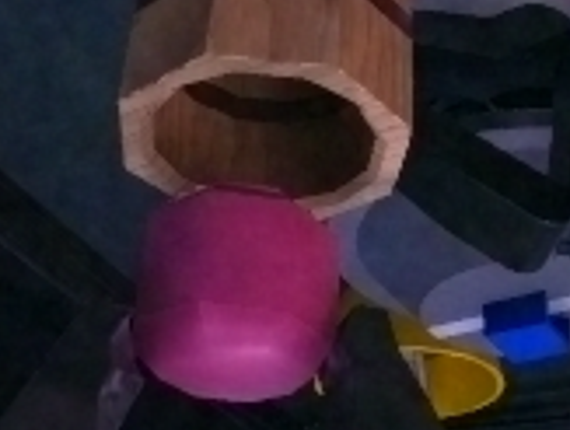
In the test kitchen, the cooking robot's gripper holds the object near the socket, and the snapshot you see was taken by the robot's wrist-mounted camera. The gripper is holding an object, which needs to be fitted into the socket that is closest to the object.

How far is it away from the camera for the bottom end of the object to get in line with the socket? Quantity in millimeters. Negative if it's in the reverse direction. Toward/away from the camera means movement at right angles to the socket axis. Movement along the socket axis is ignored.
-2.4

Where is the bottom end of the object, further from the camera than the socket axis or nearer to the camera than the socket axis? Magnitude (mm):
2.4 mm further

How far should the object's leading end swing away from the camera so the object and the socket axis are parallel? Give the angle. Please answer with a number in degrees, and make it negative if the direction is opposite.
0.9

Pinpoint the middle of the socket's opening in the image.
(261,150)

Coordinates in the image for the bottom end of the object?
(242,216)

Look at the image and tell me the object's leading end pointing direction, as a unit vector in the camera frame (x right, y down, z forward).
[0.10, -0.90, 0.43]

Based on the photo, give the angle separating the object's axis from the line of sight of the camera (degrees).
60.1

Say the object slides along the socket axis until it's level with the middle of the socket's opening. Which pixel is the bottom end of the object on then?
(248,157)

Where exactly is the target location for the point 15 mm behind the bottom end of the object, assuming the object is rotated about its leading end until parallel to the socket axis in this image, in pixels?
(233,309)
